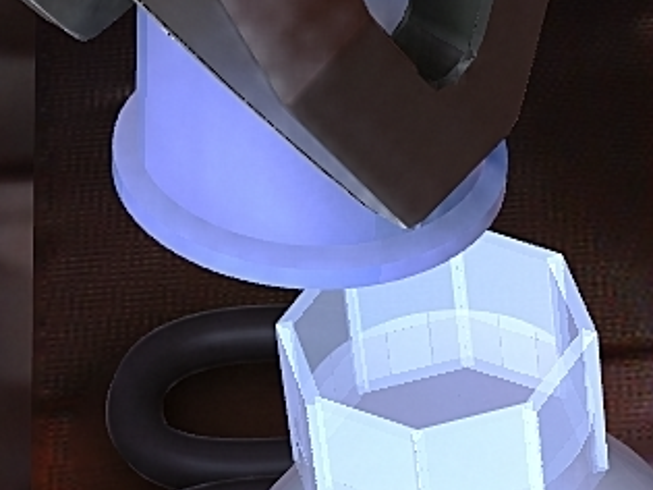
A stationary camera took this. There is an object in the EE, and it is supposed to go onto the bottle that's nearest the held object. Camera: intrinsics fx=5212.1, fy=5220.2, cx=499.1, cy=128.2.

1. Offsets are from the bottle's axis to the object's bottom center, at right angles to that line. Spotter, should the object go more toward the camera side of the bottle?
Yes

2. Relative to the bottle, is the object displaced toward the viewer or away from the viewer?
Away from the viewer

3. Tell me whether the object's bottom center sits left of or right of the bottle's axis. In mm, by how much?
Left, 9.0 mm

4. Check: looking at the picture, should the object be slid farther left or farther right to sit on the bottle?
Farther right

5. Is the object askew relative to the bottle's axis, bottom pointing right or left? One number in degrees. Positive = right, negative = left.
-9

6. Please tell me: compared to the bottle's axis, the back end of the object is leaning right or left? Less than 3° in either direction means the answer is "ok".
Right

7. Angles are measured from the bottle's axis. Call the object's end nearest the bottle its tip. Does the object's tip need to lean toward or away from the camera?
It needs to lean away from the camera.

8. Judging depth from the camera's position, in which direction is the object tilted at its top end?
Away from the camera's position
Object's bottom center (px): [309, 168]
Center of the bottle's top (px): [436, 329]
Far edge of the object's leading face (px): [295, 53]
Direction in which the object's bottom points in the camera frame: [-0.07, 0.81, 0.59]
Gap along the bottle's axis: 16.9 mm
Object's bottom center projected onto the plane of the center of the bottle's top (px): [328, 316]
